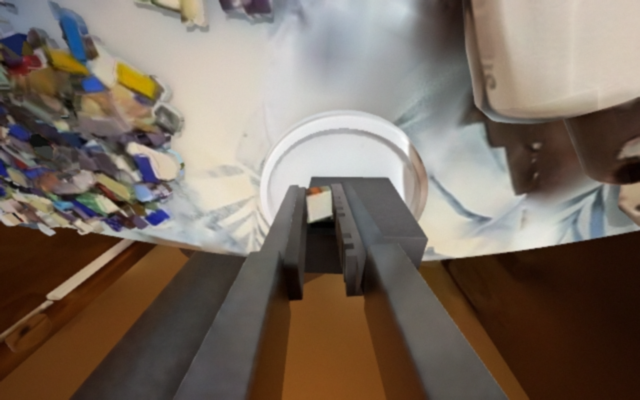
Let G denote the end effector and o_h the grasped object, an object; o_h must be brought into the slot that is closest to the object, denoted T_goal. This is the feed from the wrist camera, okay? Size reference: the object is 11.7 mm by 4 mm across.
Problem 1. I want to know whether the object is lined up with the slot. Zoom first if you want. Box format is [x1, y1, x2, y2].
[270, 170, 370, 270]
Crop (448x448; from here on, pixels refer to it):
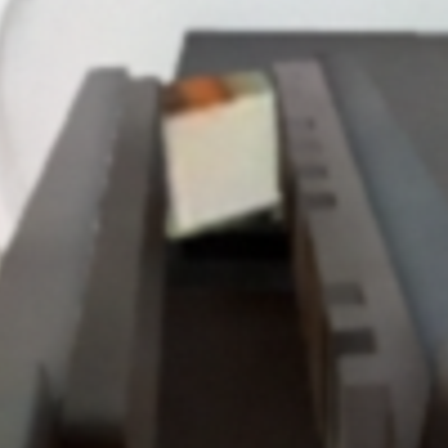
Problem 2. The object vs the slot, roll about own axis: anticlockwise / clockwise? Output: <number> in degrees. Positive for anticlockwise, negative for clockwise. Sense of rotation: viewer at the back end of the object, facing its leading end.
20
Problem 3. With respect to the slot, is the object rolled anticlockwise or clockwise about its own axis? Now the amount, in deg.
20 degrees anticlockwise
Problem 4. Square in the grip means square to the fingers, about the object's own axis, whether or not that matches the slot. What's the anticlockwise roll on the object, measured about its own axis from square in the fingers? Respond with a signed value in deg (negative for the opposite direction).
15
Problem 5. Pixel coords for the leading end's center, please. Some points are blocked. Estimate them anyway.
(223, 217)
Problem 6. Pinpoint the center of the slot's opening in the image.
(241, 245)
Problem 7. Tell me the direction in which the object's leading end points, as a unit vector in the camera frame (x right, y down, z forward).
[0.01, 0.88, 0.48]
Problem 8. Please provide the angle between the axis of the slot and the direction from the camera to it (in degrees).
54
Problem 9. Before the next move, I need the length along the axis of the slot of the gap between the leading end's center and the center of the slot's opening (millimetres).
3.7
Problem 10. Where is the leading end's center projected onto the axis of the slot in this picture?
(241, 214)
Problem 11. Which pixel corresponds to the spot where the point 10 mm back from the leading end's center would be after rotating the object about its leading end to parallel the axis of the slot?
(222, 126)
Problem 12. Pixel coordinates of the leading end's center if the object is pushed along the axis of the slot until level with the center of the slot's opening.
(224, 248)
